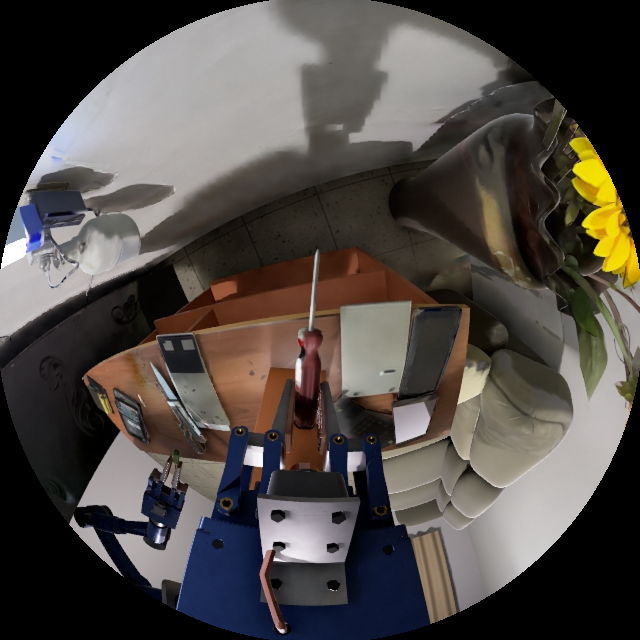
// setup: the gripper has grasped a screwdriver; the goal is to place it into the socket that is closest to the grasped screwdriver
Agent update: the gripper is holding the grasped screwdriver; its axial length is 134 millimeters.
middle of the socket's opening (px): (305, 419)
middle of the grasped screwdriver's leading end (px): (305, 420)
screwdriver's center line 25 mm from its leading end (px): (306, 398)
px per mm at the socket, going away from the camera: 0.9
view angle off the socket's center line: 39°
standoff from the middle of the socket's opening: 5 mm
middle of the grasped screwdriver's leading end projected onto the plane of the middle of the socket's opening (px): (305, 423)
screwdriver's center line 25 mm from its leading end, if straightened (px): (306, 399)
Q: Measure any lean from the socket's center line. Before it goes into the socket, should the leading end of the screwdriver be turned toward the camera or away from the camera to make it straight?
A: away
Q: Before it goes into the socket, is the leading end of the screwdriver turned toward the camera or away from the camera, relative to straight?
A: toward
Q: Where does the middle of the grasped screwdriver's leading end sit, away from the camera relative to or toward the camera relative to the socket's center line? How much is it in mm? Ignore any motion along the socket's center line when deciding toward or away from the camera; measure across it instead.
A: toward, 4 mm
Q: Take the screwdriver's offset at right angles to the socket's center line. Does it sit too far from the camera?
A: No.
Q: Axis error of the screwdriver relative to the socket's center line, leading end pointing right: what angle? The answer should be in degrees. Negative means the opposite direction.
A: -1
